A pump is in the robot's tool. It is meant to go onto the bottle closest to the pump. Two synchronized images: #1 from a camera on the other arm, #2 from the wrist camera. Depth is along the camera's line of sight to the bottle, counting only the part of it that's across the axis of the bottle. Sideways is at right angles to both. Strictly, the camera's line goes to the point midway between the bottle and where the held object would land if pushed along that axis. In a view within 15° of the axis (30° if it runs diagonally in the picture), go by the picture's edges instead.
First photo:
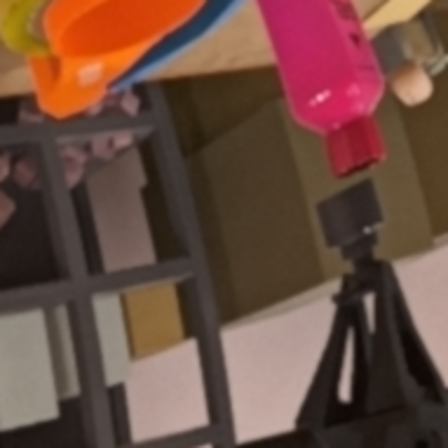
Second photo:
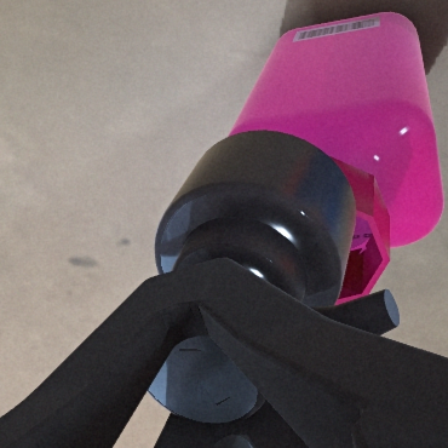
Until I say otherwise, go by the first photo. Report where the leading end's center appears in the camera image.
(343, 191)

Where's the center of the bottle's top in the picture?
(360, 167)

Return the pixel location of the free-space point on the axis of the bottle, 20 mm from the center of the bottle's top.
(371, 209)

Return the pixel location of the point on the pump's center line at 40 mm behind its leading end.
(366, 273)

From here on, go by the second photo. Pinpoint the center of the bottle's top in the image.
(321, 255)

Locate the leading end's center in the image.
(270, 207)

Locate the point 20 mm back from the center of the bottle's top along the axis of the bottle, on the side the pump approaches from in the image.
(313, 311)

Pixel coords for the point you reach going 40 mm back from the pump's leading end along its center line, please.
(215, 337)

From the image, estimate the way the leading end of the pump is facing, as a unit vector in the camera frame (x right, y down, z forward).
[0.25, -0.49, 0.84]

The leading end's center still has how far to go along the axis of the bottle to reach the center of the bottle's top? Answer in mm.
5.6 mm

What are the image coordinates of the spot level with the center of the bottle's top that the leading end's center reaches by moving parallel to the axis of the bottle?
(274, 194)

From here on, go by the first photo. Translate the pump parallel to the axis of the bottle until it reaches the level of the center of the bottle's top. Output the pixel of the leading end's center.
(340, 180)

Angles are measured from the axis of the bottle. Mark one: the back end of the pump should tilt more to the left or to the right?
left

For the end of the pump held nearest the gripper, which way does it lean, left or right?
right

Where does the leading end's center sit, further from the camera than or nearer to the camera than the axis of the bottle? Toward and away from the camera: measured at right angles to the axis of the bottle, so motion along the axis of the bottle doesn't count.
Further
